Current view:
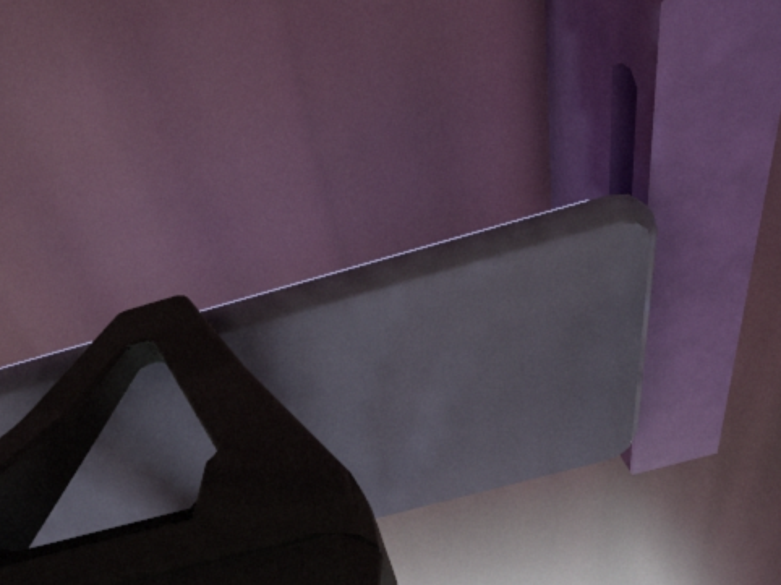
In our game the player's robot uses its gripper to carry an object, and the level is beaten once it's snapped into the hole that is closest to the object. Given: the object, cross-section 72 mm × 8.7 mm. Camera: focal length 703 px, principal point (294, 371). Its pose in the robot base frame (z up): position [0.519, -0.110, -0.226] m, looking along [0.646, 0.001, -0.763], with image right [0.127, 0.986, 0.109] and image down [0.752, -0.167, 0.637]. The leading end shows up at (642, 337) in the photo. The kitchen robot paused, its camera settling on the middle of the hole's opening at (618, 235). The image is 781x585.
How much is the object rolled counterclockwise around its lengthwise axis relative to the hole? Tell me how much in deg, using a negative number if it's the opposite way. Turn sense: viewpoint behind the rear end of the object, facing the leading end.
-2
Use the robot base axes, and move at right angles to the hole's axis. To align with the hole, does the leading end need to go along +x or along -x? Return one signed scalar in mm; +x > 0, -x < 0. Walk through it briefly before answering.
Move toward the bottom of the picture ≈ -22.3 mm, along [0.75, 0.11, 0.65]
Move to the far side ≈ 3.3 mm, along [0.65, 0.09, -0.76]
x: -22.3 × 0.75 + 3.3 × 0.65 = -14.6 mm
Answer: -14.6
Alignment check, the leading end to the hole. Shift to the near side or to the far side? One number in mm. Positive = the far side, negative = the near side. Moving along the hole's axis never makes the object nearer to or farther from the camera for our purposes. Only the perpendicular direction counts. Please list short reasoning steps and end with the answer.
Leading end at (642, 337), hole at (618, 235)
Gap along the axis ≈ 2.4 mm
Pushed straight in, it lands at (653, 333)
Its miss has a component of 6.4 px to the near side
Scale that way ≈ 1.93 px/mm
Offset = 6.4 / 1.93 = 3.3 mm
Answer: 3.3
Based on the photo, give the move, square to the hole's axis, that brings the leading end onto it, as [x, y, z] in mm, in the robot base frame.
[-14.6, -2.0, -17.0]
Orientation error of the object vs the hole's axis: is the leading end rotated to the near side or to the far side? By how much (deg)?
0°
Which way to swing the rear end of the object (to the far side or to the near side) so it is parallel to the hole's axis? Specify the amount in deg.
0°
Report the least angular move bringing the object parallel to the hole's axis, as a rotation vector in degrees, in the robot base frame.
[0, 0, 0]
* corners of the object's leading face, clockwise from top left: (646, 195), (663, 213), (639, 445), (626, 426)
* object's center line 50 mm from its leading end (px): (411, 398)
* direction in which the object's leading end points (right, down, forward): [0.96, -0.26, -0.09]
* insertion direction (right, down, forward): [0.96, -0.27, -0.09]
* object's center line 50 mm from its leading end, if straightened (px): (411, 400)
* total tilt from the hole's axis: 0°
